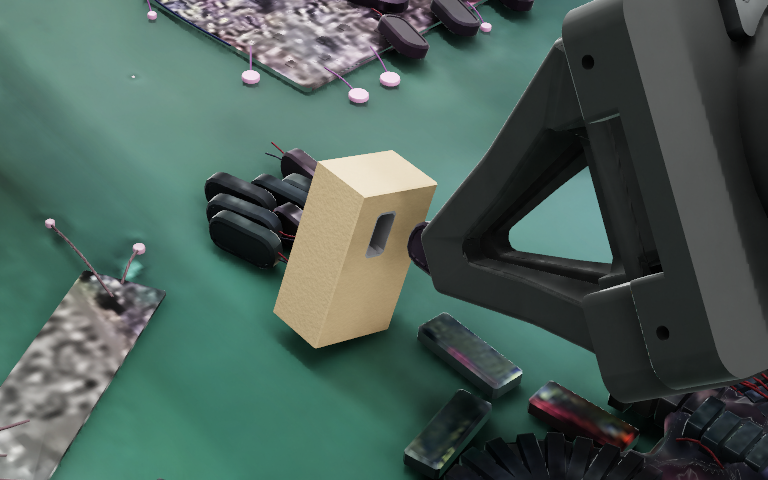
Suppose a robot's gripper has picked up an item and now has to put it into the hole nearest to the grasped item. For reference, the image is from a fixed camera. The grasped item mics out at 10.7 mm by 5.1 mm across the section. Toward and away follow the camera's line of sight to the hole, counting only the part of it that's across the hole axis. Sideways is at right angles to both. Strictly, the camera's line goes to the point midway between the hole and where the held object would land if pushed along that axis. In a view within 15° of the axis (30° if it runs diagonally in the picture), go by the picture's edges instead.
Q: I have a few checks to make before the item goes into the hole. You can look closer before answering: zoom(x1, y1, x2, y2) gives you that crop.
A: zoom(320, 160, 460, 300)
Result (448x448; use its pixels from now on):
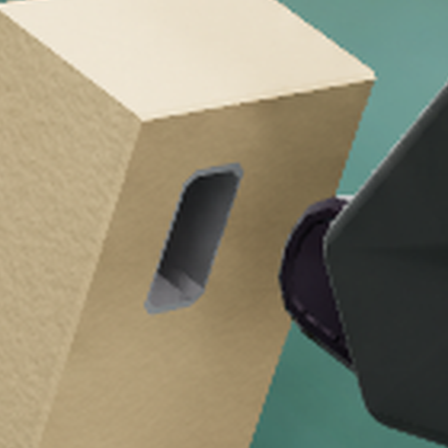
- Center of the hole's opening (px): (193, 238)
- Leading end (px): (303, 236)
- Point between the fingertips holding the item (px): (387, 317)
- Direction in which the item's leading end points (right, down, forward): [-0.66, -0.51, 0.55]
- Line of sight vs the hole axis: 56.4 degrees
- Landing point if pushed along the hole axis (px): (225, 176)
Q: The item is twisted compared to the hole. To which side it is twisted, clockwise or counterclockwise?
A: Clockwise
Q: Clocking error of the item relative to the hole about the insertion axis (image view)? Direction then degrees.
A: CW 7.6 deg
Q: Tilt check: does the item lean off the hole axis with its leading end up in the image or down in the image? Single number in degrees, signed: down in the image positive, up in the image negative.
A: 0.2
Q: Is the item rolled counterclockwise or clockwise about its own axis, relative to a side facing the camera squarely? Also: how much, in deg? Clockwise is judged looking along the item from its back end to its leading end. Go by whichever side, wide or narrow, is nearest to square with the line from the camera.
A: Counterclockwise, 24.4 degrees
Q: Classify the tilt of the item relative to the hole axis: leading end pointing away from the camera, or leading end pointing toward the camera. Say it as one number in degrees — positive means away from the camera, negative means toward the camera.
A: 0.0
